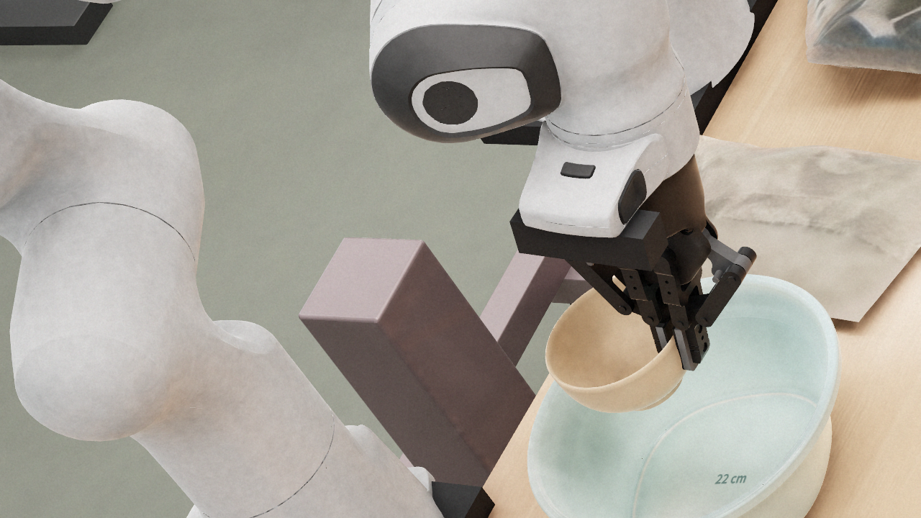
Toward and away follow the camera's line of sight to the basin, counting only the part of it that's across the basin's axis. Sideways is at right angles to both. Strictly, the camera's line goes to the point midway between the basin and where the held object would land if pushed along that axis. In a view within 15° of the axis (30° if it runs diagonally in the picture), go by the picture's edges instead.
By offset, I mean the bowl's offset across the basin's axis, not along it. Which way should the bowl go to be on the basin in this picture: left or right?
right
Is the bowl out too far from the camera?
Yes
